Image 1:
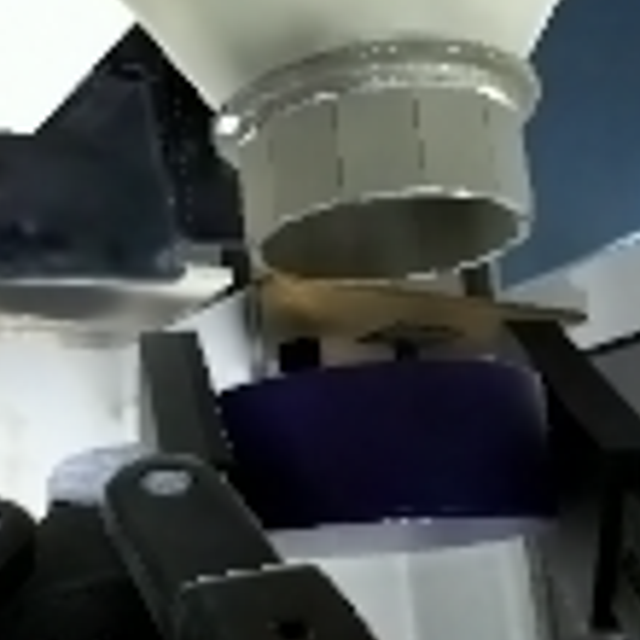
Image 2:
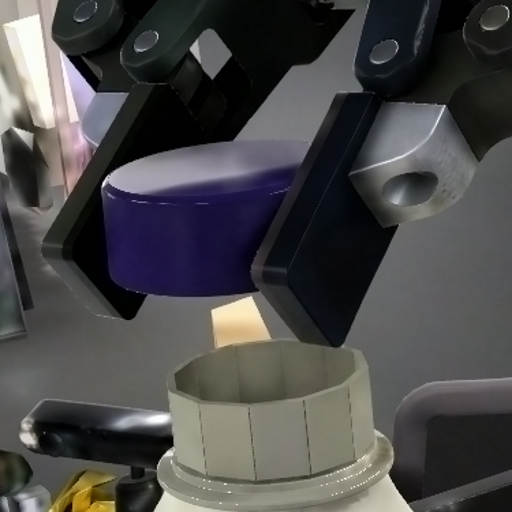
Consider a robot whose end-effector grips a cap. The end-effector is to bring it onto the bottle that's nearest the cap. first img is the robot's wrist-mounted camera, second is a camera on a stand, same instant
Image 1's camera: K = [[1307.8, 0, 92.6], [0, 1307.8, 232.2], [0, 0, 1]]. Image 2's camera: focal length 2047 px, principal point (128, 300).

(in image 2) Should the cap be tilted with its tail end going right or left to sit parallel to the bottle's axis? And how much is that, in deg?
0°
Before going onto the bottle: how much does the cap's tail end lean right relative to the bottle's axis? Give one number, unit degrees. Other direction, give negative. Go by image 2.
0
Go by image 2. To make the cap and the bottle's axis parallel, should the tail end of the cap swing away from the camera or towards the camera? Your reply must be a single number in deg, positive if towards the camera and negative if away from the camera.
0
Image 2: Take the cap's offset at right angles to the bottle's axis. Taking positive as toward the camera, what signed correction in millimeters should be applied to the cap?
+3 mm
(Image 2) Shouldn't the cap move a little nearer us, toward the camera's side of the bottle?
Yes
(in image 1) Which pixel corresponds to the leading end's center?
(363, 396)
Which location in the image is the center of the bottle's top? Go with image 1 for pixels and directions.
(388, 241)
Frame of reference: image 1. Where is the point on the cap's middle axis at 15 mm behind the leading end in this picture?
(376, 523)
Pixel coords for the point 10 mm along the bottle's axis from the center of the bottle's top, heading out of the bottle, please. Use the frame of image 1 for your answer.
(398, 319)
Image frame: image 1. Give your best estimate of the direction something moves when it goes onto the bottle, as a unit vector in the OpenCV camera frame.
[-0.04, -0.94, 0.34]
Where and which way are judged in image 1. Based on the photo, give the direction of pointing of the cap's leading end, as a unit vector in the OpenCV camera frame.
[-0.04, -0.94, 0.33]
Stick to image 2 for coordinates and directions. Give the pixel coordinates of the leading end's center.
(228, 262)
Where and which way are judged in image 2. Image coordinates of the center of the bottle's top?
(266, 370)
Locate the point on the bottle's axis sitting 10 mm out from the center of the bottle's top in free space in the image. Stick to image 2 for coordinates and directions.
(260, 315)
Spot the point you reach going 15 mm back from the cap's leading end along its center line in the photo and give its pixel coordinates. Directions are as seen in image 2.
(219, 178)
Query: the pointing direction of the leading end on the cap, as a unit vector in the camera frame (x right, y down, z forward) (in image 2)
[0.12, 0.95, 0.29]
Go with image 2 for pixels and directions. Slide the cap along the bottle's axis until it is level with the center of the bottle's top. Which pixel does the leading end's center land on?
(240, 368)
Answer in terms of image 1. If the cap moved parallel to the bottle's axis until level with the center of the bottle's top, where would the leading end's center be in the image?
(346, 245)
